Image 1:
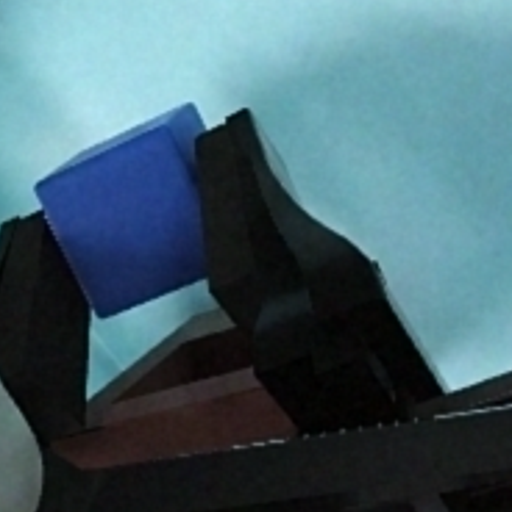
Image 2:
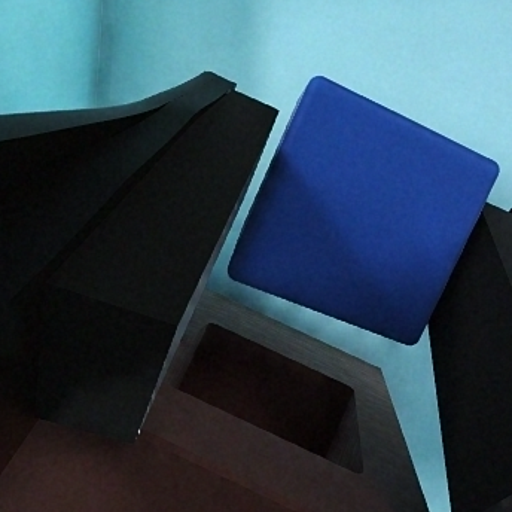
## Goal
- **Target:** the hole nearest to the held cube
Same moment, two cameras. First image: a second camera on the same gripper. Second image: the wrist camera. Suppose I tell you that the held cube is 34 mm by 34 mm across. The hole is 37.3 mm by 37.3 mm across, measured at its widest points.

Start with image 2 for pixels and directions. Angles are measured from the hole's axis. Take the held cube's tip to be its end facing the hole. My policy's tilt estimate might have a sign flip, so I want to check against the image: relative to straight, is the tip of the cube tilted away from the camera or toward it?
The tip is tilted away from the camera.
